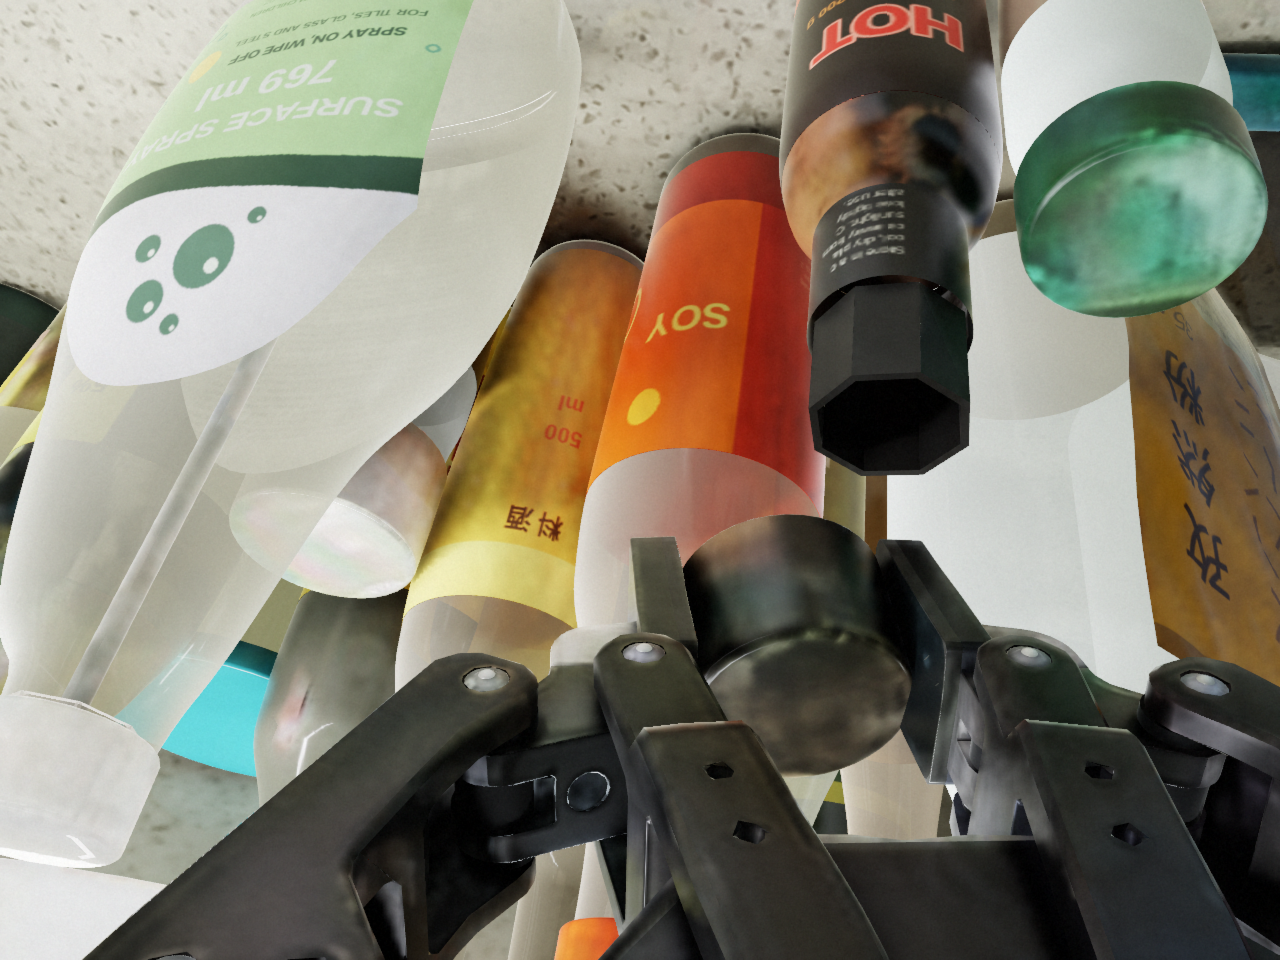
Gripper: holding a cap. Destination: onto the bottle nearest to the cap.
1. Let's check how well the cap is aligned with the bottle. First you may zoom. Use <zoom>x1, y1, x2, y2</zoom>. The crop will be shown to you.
<zoom>530, 290, 1030, 790</zoom>
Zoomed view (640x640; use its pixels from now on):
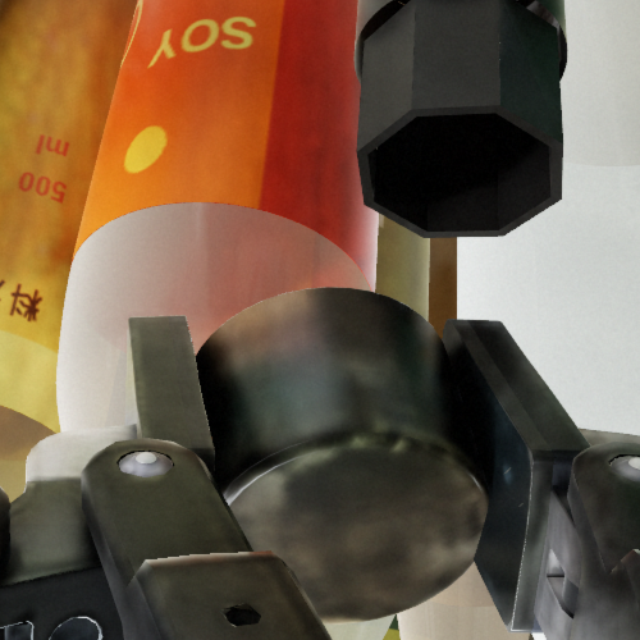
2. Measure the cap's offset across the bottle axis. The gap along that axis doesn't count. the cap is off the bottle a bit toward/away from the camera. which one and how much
away, 8.1 mm
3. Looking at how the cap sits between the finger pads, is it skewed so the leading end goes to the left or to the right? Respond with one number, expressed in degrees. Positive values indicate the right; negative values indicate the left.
0
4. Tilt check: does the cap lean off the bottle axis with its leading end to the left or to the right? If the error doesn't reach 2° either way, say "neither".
left
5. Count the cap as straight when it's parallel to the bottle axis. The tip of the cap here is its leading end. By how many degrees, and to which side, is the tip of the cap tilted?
12° to the left
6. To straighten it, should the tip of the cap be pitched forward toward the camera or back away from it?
The tip should be pitched forward toward the camera.
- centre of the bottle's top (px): (459, 174)
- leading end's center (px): (316, 385)
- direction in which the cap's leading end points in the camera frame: [-0.03, -0.62, 0.78]
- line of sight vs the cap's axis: 45°
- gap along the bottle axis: 29.5 mm
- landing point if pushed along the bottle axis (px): (331, 208)
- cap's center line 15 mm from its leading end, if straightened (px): (307, 491)
